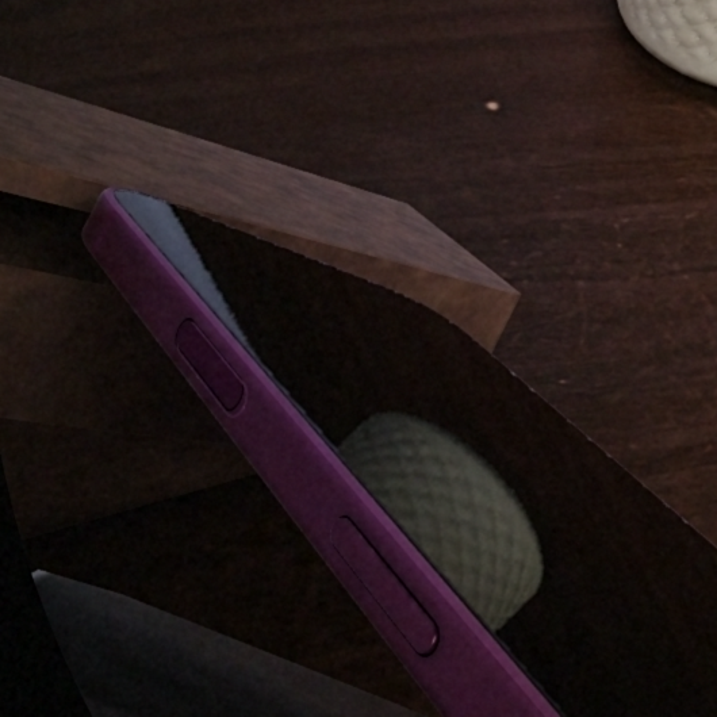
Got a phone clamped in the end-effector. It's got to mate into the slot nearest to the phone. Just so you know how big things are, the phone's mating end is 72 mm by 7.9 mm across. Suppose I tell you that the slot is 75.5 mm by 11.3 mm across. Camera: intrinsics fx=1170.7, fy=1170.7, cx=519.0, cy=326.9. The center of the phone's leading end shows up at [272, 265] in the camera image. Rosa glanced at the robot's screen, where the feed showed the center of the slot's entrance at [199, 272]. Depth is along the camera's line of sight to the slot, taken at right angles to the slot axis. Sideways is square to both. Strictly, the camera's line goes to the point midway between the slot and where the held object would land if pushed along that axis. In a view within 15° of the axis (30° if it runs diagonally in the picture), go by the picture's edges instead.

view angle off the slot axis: 35°
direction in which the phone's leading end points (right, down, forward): [-0.56, -0.45, 0.69]
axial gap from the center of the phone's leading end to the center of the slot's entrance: 12.8 mm
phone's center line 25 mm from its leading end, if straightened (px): [342, 337]
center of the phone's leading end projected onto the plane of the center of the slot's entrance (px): [240, 232]
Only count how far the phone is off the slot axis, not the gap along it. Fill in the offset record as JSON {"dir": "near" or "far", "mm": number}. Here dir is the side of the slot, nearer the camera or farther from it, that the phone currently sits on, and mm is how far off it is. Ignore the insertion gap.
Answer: {"dir": "near", "mm": 0.7}
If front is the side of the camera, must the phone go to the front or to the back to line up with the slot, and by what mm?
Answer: To the back, 0.7 mm.
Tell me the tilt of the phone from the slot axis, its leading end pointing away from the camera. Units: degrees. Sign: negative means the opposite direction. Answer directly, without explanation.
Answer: 1
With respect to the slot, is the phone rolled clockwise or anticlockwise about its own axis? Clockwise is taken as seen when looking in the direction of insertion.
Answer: clockwise
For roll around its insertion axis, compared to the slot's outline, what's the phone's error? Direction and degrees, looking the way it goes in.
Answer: Clockwise 6°
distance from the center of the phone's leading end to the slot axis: 9.6 mm
